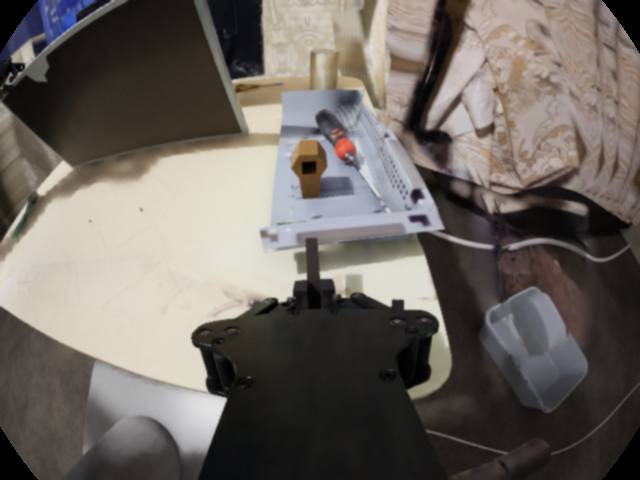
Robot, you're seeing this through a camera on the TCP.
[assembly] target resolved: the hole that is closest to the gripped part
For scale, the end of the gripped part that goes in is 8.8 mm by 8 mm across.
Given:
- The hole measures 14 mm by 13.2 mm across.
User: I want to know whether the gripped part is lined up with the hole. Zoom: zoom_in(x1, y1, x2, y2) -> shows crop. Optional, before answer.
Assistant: zoom_in(210, 130, 390, 310)
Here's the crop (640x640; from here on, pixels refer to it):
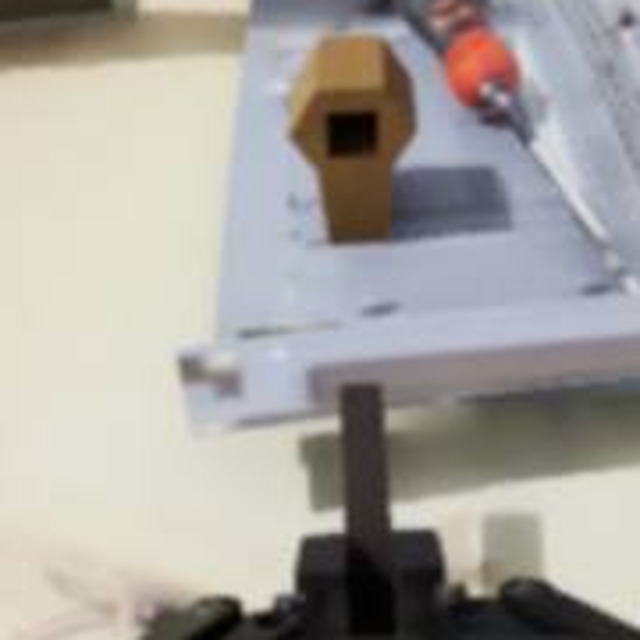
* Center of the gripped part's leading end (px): (361, 395)
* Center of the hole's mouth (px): (352, 135)
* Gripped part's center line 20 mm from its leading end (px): (365, 494)
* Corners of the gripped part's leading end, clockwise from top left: (338, 384), (381, 382), (383, 405), (342, 407)
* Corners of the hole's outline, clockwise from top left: (324, 113), (377, 111), (379, 156), (328, 158)
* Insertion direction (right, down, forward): [-0.03, -0.78, 0.63]
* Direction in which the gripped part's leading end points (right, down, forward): [-0.05, -0.87, 0.50]
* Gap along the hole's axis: 86.2 mm
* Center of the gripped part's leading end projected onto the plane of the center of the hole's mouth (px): (359, 129)
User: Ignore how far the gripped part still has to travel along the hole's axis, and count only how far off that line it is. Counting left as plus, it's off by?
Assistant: -1.8 mm
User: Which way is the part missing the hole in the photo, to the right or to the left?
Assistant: It's missing it to the right.
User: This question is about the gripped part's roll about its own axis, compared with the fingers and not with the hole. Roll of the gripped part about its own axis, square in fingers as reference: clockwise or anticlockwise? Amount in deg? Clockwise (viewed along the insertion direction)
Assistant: Unclear from this view: somewhere between 7 degrees clockwise and 23 degrees anticlockwise. I'd look again from closer, or from another side.
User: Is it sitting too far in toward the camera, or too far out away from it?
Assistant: Too far in toward the camera
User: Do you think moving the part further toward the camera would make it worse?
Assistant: Yes
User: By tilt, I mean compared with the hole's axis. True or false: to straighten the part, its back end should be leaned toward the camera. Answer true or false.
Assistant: true
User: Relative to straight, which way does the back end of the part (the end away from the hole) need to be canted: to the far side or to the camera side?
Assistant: Camera side
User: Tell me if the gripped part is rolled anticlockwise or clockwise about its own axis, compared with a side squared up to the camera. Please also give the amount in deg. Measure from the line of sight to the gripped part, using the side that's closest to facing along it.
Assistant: Can't tell exactly from this view: somewhere between 4 degrees clockwise and 26 degrees anticlockwise. A closer look or another angle would help.
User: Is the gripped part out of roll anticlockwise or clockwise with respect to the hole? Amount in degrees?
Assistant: Hard to tell from this view: somewhere between 4 degrees clockwise and 26 degrees anticlockwise. A closer look or another angle would help.
